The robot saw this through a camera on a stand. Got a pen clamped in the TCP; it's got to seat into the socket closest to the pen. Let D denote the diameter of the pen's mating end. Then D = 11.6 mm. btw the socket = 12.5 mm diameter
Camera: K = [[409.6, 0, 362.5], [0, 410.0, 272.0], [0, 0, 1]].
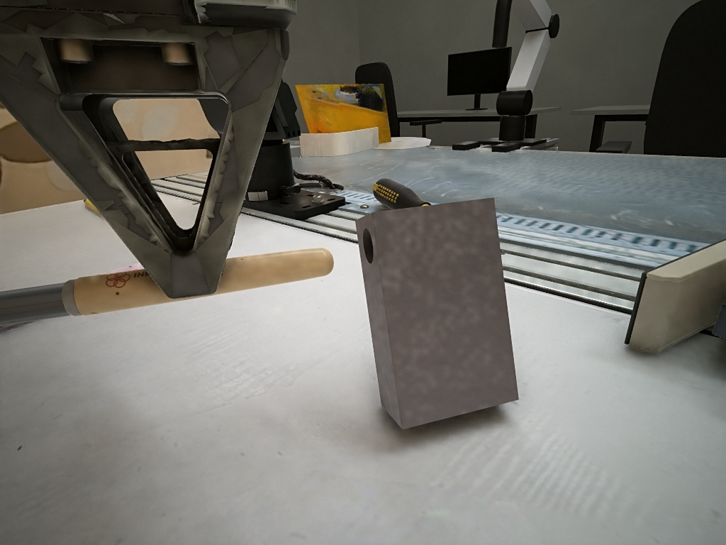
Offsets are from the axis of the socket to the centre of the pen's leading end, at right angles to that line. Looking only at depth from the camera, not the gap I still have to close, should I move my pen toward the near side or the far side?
Toward the near side.

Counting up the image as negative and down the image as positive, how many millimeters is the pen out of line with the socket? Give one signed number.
+3.3 mm

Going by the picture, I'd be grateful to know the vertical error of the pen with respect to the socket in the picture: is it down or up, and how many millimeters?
Down, 3.3 mm
